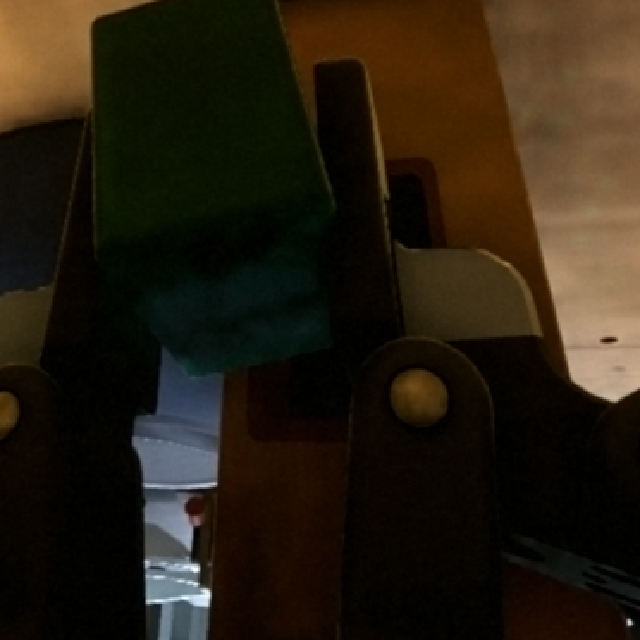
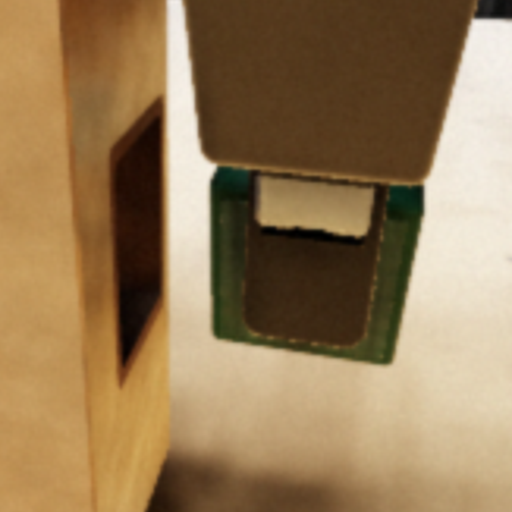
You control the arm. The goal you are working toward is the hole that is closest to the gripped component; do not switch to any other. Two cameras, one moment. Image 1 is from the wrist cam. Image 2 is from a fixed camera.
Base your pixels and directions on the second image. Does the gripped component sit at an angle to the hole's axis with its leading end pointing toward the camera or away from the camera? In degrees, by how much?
away, 1 degree
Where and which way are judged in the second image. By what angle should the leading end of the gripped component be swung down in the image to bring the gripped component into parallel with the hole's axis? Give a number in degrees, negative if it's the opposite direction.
1
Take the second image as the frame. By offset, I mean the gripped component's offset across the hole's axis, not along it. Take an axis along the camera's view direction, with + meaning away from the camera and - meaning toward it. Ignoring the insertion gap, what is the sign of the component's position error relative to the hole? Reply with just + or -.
+
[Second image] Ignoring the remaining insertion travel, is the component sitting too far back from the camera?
Yes.
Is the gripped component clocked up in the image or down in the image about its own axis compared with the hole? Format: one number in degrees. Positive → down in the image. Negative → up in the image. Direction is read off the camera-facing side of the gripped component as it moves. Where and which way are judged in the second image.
12
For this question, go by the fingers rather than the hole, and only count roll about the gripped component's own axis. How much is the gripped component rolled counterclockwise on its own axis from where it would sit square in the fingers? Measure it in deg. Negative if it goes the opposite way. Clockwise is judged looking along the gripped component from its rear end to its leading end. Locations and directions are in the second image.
10
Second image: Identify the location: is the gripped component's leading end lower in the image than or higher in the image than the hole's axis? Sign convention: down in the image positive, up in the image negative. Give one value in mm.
-4.2
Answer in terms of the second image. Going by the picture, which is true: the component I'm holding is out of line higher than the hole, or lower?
higher
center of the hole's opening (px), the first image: (347, 285)
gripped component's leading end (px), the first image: (254, 241)
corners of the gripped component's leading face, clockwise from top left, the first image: (165, 162), (308, 124), (370, 343), (188, 385)
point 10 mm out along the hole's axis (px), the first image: (338, 256)
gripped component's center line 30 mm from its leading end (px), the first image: (202, 123)
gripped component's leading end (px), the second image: (222, 227)
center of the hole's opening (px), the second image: (141, 239)
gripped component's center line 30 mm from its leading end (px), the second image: (377, 247)
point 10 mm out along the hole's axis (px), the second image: (194, 246)
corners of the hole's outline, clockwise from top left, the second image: (160, 111), (161, 293), (121, 372), (113, 166)
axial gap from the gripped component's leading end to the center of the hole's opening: 13.0 mm
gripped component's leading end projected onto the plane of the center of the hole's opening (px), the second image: (159, 219)
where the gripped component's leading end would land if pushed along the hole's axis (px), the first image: (272, 278)
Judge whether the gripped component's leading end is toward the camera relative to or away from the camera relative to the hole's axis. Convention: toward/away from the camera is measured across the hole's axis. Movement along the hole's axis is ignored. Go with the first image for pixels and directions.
away
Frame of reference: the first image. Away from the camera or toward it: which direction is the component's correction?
Toward the camera.
